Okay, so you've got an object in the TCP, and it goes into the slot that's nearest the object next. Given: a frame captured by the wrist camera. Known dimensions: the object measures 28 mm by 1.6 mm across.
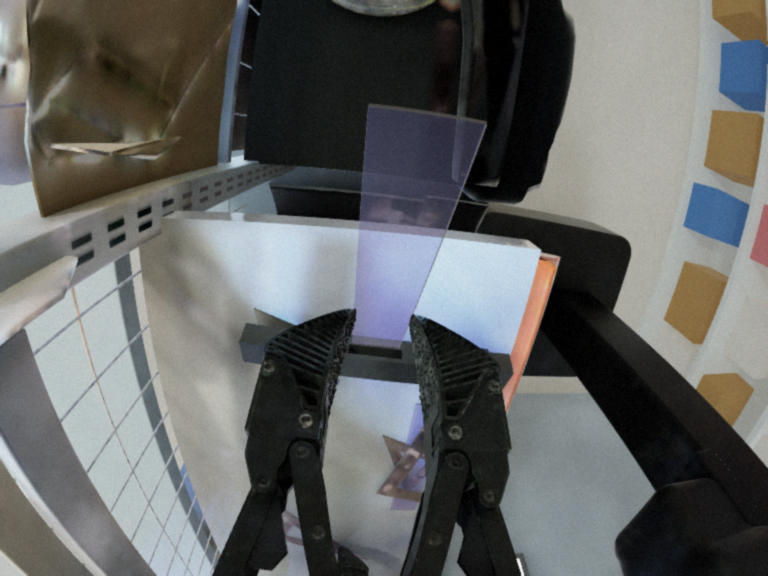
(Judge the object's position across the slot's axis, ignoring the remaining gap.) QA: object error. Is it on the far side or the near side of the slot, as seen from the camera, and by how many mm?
Near side, 1.6 mm

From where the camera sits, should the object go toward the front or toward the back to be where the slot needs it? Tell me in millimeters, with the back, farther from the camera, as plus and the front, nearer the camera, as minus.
+1.6 mm

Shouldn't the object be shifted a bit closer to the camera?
No

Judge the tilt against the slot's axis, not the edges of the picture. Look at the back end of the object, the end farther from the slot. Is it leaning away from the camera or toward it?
Toward it
